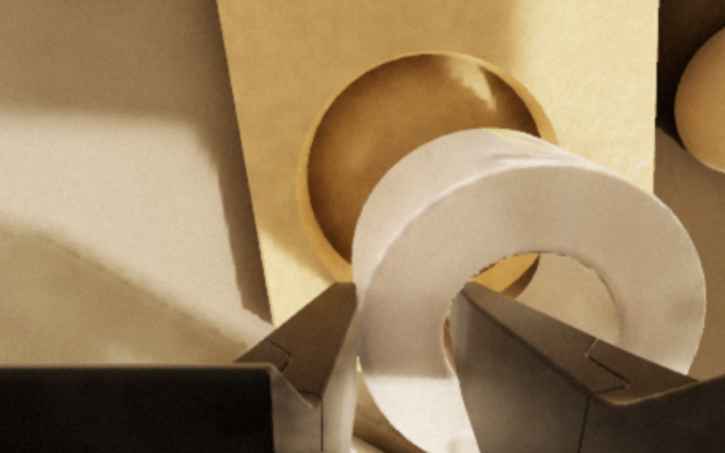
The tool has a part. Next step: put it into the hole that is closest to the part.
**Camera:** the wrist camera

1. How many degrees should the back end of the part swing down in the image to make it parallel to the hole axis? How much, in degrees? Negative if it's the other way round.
-3
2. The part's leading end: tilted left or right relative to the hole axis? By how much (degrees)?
5° left
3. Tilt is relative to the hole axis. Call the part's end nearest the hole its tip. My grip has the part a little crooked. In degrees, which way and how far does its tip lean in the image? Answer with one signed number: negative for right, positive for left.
5°
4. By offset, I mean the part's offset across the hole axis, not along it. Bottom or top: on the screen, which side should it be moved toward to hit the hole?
top
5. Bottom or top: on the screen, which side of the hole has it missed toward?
bottom
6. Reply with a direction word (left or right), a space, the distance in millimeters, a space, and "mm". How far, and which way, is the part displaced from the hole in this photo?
right 13 mm
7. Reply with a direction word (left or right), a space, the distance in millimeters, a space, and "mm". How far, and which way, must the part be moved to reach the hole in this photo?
left 13 mm
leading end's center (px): (477, 256)
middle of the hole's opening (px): (426, 191)
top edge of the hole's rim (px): (433, 50)
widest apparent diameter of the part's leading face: 258 px
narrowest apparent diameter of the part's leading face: 232 px
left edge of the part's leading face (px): (351, 256)
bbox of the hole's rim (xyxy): [296, 50, 563, 314]
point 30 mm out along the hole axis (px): (432, 218)
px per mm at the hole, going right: 4.1
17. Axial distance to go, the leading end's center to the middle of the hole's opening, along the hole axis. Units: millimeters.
Can't tell exactly from nearly end-on: about 4 to 20 mm. A look from the side would settle it.
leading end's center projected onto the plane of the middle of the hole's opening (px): (473, 248)
